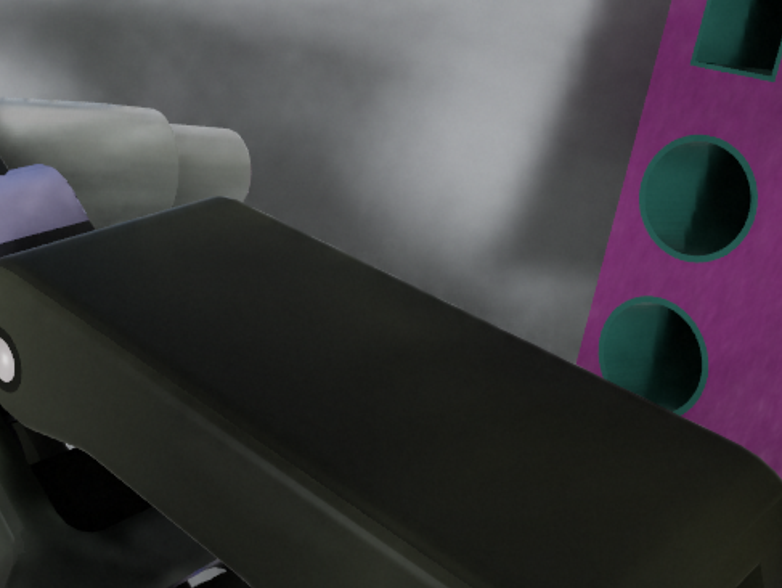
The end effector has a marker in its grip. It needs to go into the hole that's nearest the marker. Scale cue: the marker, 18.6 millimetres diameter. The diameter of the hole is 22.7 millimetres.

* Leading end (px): [229, 173]
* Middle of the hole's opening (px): [695, 198]
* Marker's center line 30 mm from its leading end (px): [46, 167]
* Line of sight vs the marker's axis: 56.4°
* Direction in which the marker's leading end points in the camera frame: [0.88, 0.01, 0.48]
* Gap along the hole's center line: 111.9 mm
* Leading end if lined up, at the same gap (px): [228, 187]
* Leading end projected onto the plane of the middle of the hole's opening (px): [695, 187]
